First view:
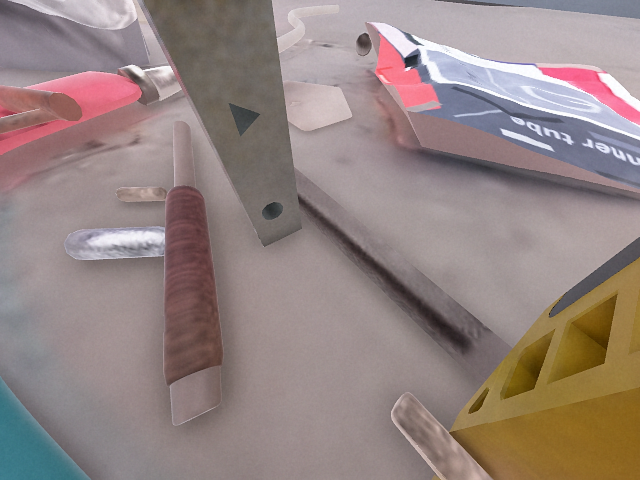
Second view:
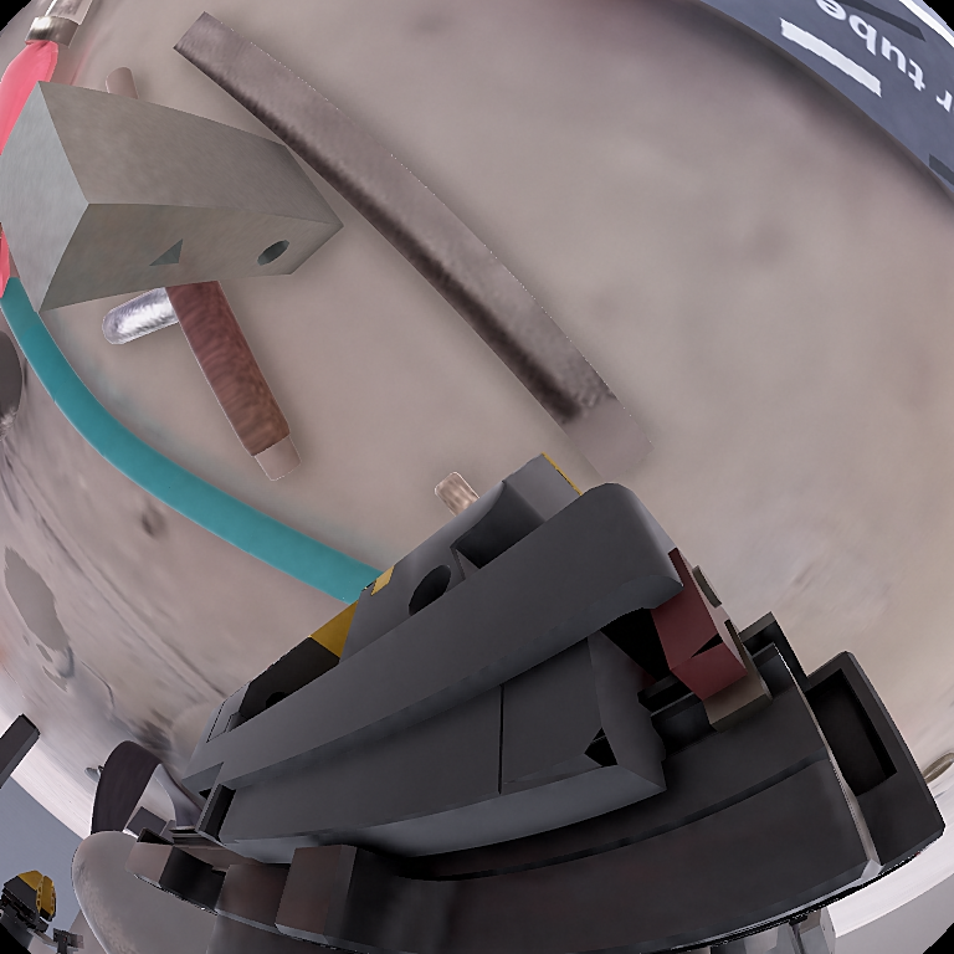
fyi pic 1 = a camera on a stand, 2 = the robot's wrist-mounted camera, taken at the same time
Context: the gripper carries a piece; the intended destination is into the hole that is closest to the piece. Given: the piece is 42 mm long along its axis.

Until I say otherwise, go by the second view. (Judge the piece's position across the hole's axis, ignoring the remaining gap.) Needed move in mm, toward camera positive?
1.9 mm
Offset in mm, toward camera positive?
-1.9 mm
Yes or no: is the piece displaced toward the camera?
No
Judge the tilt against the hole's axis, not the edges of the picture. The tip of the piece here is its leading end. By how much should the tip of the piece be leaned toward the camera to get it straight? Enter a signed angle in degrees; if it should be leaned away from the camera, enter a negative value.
14°
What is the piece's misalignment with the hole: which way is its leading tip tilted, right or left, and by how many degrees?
Left, 4 degrees
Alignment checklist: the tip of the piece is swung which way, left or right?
left
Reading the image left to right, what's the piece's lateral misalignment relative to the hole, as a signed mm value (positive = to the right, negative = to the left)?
+1.7 mm
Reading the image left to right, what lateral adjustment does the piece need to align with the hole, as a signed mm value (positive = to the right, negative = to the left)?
-1.7 mm
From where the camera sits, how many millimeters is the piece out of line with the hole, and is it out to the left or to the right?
1.7 mm, to the right
